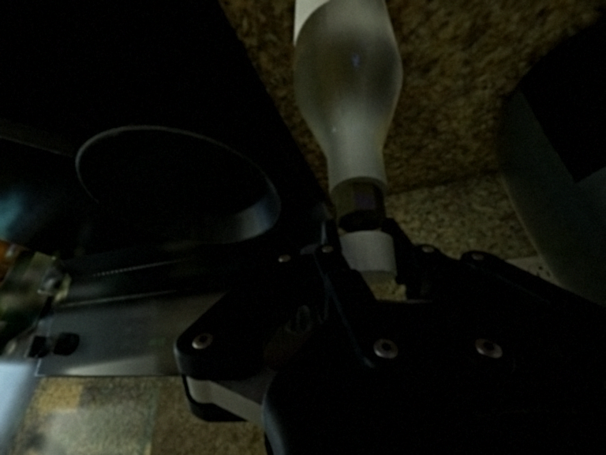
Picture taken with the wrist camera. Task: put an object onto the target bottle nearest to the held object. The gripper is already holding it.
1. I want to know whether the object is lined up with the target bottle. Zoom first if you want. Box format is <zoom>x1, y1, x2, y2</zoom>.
<zoom>300, 190, 420, 310</zoom>
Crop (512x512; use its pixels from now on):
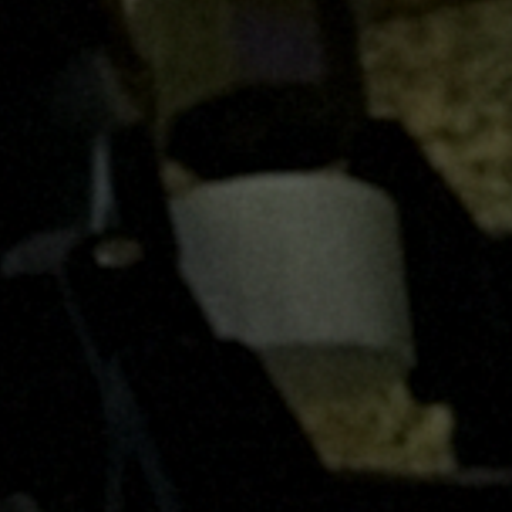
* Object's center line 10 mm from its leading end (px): [276, 303]
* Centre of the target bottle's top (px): [262, 136]
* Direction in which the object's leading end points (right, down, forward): [-0.01, -0.90, 0.43]
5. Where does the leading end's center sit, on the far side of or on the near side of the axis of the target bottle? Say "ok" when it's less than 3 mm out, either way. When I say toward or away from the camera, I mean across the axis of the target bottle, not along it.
Far side
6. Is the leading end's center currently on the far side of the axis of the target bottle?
Yes
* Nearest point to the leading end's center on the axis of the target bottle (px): [267, 183]
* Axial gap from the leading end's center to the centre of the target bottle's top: 0.63 cm
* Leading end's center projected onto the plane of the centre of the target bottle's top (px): [263, 182]
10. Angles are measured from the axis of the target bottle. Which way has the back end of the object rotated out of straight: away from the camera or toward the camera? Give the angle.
Away from the camera, 5°
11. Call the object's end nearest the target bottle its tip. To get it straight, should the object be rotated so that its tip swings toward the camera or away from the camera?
Away from the camera
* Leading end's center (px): [268, 226]
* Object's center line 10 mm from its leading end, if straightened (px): [276, 300]
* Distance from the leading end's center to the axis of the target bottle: 1.13 cm
